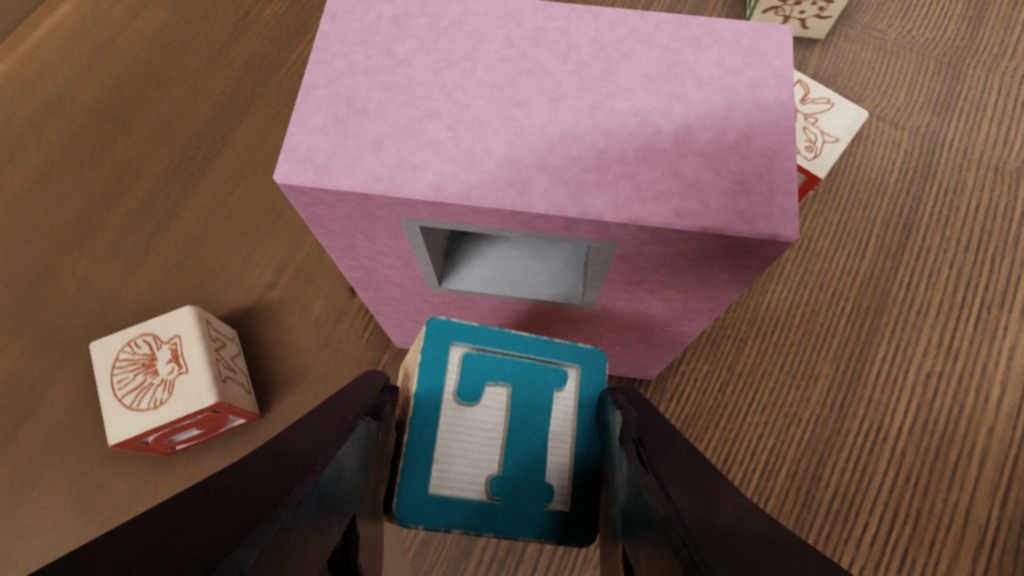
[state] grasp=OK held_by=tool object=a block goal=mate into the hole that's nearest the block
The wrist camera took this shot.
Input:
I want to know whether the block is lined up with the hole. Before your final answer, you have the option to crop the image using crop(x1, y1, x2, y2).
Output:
crop(210, 36, 750, 576)
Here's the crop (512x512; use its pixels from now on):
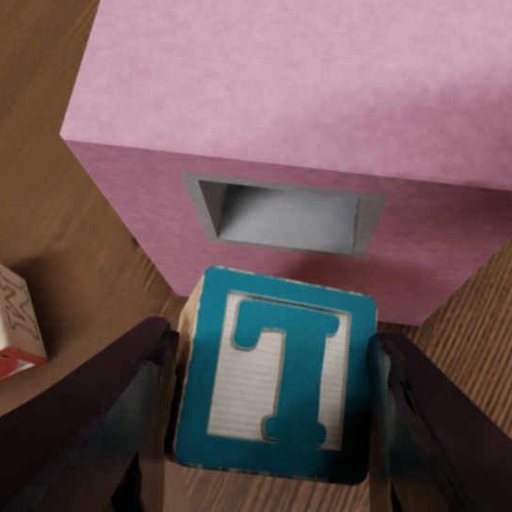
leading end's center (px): (271, 299)
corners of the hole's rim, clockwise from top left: (197, 179), (369, 200), (352, 254), (217, 238)
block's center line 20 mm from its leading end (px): (258, 409)
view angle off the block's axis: 75°
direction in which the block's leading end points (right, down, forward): [0.11, -0.93, 0.36]
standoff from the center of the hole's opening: 17.5 mm
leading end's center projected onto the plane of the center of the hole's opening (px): (284, 214)
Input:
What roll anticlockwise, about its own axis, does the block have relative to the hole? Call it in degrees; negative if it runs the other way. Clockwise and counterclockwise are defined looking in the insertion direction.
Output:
-17
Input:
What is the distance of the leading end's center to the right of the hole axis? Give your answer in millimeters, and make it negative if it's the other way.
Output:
-0.2
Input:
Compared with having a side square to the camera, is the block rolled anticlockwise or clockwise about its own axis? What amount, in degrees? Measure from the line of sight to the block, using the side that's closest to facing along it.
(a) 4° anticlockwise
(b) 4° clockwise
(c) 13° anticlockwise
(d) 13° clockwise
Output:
d
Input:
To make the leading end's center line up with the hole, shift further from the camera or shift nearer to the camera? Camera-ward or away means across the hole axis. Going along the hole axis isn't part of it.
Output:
further
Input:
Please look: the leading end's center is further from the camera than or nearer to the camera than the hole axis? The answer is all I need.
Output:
nearer
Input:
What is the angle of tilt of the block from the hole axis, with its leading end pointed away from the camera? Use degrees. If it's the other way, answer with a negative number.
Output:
1
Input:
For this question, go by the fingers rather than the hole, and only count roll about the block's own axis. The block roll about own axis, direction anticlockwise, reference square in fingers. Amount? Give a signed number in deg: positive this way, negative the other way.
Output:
-15
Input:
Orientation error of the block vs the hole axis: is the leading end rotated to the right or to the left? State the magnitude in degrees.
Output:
left, 1°
